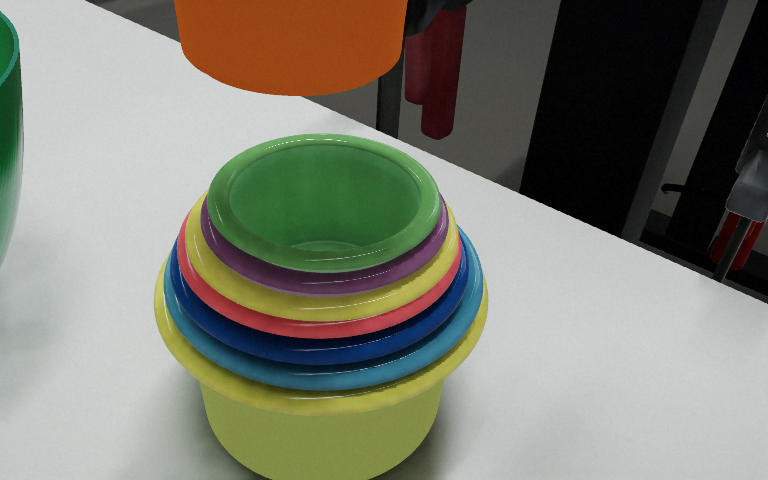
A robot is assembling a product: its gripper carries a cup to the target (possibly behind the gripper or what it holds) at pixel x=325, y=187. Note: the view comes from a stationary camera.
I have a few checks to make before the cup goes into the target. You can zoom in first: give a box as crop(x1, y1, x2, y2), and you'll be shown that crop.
crop(50, 0, 480, 430)
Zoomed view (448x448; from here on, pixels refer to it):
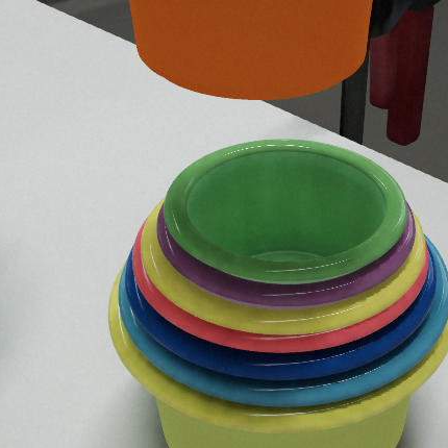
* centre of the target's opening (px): (287, 195)
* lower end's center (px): (253, 59)
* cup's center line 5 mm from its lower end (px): (253, 33)
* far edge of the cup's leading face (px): (255, 24)
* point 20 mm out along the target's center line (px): (288, 116)
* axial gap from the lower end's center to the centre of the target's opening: 35 mm
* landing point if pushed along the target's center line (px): (257, 211)
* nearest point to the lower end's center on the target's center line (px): (288, 47)

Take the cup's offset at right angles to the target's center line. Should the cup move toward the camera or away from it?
away

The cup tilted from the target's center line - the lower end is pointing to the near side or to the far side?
near side

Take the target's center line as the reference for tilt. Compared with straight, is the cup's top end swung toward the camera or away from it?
The top end is swung away from the camera.

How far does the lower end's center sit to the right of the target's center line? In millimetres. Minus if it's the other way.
-7
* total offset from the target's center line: 9 mm
